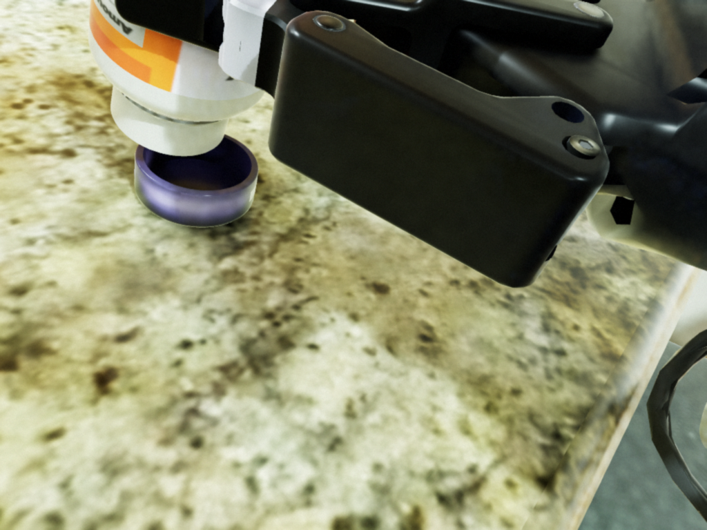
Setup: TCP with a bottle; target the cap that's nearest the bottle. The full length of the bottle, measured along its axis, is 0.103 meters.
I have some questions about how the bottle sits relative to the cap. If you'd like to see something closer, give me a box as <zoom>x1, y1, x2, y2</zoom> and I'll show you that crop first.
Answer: <zoom>0, 0, 330, 330</zoom>
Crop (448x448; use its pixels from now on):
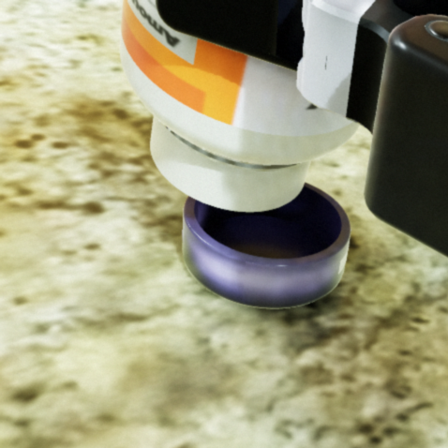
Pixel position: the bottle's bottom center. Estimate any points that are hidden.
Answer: [230, 158]
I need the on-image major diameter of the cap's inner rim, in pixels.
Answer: 149 px
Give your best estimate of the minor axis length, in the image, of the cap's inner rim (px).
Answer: 80 px
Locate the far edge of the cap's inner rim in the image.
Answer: [271, 177]
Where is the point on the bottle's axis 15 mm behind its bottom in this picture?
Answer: [242, 105]
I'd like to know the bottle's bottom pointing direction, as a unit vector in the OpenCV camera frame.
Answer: [-0.38, 0.59, 0.71]
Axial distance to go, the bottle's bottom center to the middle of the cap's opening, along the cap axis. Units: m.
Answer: 0.0139 m
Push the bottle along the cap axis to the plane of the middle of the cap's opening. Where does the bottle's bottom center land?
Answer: [227, 208]
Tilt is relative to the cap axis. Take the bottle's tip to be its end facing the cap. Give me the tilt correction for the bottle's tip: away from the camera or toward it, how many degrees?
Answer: Toward the camera, 9°
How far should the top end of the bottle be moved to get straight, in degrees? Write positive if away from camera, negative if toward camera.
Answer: +9°
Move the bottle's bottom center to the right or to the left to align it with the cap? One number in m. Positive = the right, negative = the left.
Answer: 0.0099
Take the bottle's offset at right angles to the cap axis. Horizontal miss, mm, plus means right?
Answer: -9.9 mm
